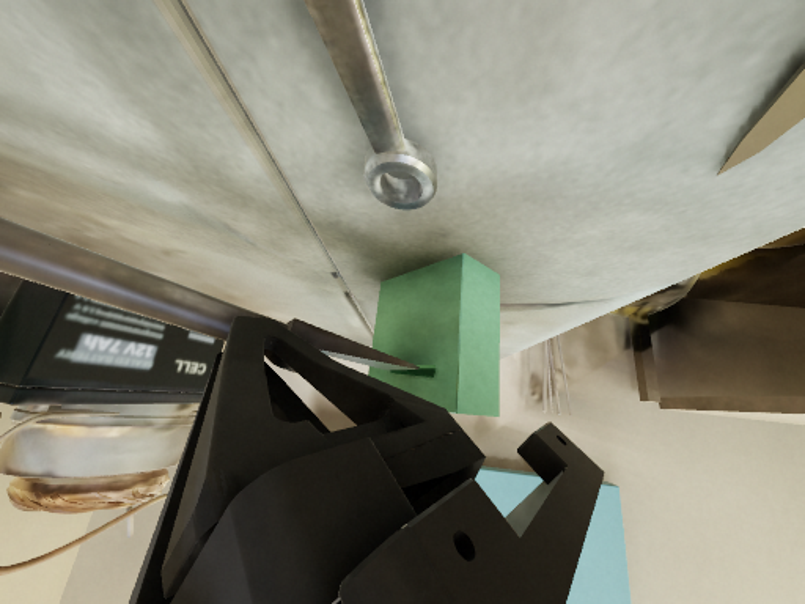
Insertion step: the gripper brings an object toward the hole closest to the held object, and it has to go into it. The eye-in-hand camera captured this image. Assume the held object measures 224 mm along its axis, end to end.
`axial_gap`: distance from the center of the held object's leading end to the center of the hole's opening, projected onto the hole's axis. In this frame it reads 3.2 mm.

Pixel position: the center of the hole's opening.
(411,370)

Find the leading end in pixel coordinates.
(401,369)

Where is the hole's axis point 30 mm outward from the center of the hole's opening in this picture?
(361,361)

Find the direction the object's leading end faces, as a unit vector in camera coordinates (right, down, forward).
[0.82, 0.37, 0.45]

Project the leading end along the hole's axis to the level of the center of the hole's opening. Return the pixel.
(406,369)

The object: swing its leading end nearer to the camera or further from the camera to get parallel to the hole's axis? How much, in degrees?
9° further

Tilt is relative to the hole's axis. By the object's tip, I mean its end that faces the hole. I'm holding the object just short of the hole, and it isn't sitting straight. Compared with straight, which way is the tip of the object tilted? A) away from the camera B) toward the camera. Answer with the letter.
B

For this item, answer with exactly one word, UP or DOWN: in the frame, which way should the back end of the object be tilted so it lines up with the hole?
DOWN

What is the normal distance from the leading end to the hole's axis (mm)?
4

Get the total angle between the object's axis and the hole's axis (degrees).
11
